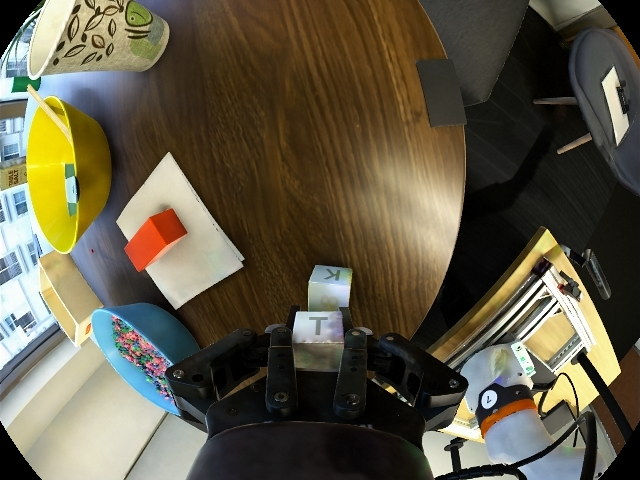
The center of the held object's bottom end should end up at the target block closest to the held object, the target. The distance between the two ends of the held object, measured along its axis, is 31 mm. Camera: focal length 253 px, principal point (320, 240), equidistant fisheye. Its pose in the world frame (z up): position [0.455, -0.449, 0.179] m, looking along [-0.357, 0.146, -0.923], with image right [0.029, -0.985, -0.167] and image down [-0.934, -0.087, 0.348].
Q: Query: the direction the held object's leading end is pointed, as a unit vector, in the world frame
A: [-0.03, 0.14, -0.99]
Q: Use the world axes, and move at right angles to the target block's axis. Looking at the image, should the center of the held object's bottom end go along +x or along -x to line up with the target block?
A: +x
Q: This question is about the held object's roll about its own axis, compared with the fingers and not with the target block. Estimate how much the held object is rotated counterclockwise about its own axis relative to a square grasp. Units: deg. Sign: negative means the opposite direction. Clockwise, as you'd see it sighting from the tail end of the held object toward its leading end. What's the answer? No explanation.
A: +2
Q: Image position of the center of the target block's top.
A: (328, 301)
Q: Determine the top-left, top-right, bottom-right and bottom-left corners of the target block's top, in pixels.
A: (308, 281), (350, 286), (347, 319), (307, 315)
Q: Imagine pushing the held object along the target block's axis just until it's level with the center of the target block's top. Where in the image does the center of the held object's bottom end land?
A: (323, 311)
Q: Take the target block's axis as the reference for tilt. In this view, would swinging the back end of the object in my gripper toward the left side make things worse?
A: No
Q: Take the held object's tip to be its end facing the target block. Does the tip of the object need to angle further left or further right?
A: Further right
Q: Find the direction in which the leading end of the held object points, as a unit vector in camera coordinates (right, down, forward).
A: [0.03, -0.33, 0.95]
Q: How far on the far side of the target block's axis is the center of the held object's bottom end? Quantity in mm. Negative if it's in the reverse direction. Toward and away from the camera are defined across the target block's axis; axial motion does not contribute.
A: +10
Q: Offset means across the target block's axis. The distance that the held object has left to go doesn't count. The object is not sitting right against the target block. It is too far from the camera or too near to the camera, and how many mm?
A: Too far from the camera, by 10 mm.
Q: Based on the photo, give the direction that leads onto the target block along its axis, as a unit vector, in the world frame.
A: [0.00, 0.00, -1.00]
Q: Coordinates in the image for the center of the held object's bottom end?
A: (319, 328)
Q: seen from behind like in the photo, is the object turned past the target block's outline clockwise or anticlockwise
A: anticlockwise
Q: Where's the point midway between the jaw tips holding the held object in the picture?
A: (319, 318)
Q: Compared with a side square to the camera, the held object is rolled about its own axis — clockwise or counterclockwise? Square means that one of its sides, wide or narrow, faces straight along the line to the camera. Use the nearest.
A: Counterclockwise
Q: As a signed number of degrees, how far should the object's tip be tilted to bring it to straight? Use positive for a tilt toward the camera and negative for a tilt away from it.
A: +3°
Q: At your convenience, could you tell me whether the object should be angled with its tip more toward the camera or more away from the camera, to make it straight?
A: Toward
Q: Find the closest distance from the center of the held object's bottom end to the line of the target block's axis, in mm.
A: 10 mm
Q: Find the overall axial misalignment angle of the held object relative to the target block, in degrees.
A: 8°
